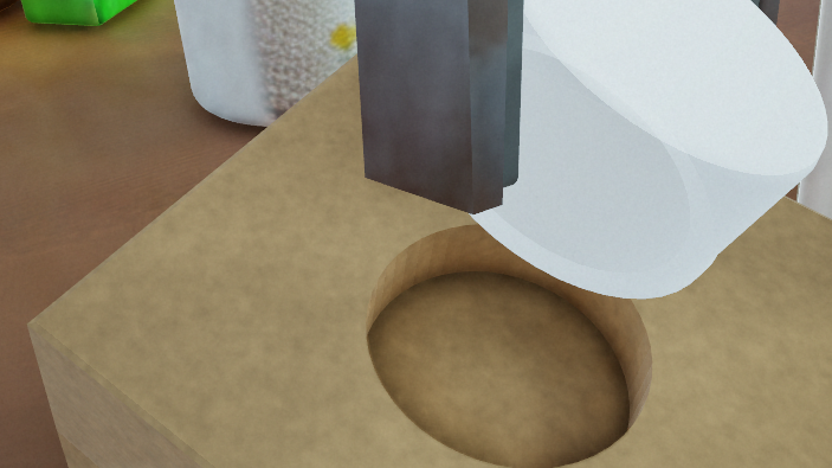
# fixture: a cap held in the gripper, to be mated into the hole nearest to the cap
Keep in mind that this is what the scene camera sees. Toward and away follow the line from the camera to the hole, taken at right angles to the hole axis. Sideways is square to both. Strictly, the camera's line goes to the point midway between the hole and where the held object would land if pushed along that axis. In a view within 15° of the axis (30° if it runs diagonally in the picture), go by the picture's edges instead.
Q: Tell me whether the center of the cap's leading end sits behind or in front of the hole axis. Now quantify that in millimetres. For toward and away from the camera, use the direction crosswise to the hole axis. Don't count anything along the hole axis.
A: In front, 0.1 mm

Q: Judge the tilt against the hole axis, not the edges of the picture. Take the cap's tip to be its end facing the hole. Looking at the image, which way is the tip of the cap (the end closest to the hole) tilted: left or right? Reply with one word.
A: left

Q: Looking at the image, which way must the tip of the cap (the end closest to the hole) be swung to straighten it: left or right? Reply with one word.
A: right
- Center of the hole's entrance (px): [507, 333]
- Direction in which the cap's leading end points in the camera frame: [-0.38, 0.65, 0.66]
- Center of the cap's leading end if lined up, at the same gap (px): [565, 149]
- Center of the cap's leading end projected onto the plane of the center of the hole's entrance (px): [507, 334]
